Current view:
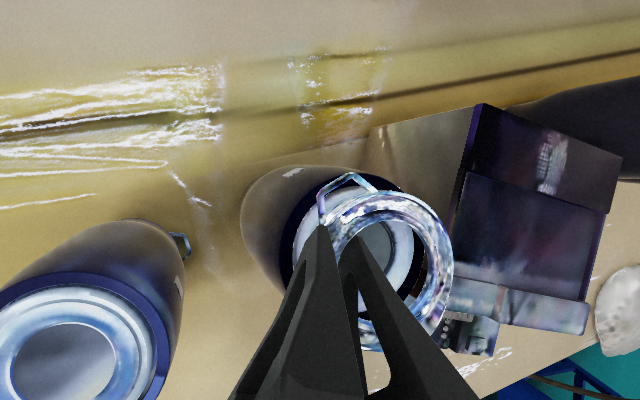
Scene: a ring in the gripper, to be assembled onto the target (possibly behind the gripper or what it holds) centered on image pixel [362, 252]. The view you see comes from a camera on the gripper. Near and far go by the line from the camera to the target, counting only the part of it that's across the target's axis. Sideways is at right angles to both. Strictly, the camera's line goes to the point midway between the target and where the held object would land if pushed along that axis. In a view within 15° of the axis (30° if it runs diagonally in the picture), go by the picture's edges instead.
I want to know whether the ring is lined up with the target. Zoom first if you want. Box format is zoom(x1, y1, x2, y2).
zoom(300, 120, 560, 380)
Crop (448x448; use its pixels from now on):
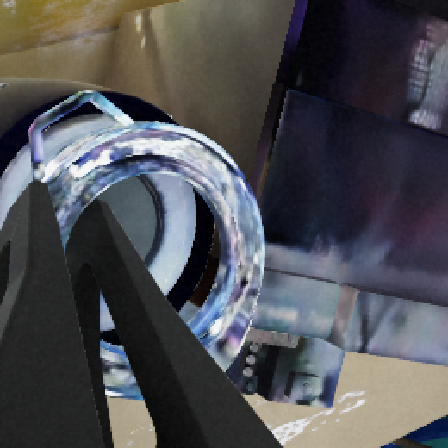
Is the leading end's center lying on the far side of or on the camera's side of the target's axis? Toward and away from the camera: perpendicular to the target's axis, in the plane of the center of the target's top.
far side
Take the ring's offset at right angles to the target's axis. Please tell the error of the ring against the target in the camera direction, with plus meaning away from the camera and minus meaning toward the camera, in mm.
+5.2 mm
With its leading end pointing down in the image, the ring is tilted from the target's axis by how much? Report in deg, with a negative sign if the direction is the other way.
-1
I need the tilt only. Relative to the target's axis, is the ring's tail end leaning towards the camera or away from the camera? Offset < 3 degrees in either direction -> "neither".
neither
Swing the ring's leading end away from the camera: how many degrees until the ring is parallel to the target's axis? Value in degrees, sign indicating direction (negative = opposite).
0
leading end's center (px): x=132, y=252
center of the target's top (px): x=107, y=228
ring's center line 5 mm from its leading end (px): x=141, y=257
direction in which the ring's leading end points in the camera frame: [-0.30, -0.10, 0.95]
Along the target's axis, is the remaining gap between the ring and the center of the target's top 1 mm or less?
no
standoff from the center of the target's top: 8.1 mm
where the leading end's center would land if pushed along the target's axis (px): x=118, y=244
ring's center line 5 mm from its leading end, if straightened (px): x=141, y=257
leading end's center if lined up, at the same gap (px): x=121, y=234
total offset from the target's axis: 5.8 mm
